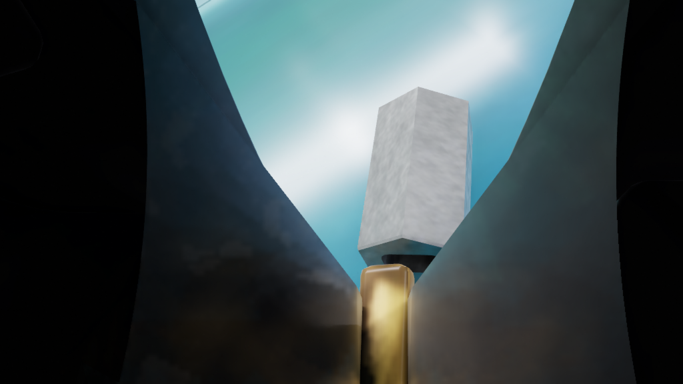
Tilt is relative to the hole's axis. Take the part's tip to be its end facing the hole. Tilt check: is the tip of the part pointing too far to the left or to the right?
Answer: left

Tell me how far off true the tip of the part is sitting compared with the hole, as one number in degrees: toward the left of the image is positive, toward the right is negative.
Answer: 4.6°

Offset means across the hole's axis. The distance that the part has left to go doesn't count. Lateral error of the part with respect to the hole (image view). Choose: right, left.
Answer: Left

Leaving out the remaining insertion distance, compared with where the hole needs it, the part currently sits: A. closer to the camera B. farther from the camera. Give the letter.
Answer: A

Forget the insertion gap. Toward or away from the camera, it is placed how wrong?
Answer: Too much toward the camera

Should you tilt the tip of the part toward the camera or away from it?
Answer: away

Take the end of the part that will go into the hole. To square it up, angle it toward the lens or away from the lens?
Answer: Away from the lens

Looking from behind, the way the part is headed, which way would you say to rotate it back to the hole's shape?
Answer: Clockwise.

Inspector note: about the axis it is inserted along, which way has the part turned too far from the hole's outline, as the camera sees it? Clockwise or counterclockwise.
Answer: counterclockwise

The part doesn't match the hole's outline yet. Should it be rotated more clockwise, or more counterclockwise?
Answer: It should be rotated more clockwise.
